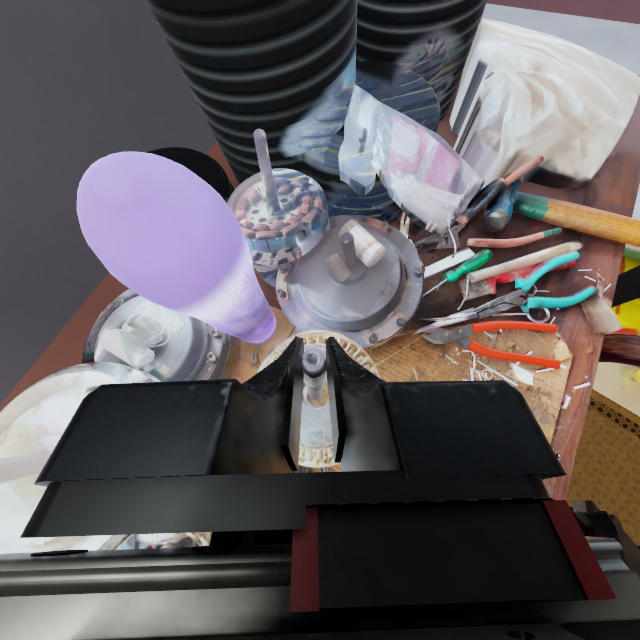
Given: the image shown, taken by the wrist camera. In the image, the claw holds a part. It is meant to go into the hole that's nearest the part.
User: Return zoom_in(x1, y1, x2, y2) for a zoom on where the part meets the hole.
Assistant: zoom_in(250, 360, 350, 460)
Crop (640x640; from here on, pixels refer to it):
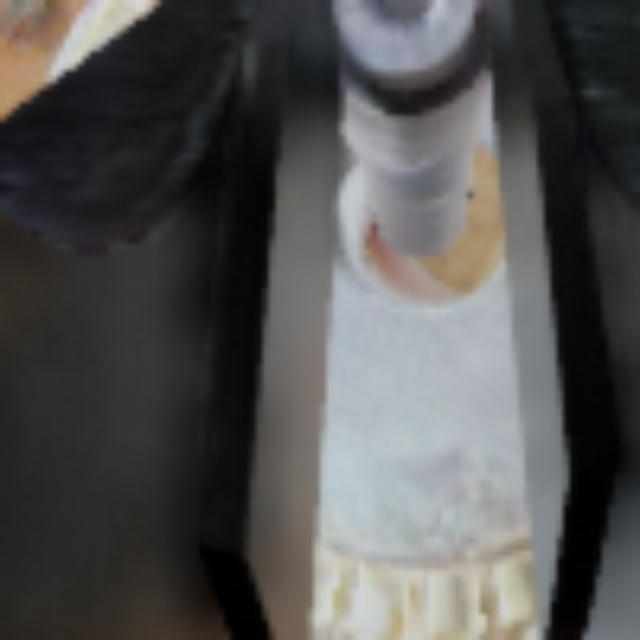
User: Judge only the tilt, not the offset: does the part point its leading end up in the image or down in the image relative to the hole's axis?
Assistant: Down
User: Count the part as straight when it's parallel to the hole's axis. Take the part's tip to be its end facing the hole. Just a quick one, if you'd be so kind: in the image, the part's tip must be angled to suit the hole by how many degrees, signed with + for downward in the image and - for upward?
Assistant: -7°
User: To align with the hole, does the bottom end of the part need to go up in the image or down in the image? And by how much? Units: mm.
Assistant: Down, 0.3 mm
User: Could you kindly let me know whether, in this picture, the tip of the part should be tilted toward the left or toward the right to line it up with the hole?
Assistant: The tip should be tilted toward the right.
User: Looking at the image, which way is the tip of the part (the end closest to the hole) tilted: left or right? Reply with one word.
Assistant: left
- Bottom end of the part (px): (420, 210)
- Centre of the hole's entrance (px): (423, 213)
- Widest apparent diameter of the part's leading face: 97 px
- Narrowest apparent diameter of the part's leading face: 94 px
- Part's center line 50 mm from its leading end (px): (415, 146)
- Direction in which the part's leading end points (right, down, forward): [0.00, 0.42, 0.91]
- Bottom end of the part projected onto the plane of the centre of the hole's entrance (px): (423, 211)
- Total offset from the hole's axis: 0.3 mm
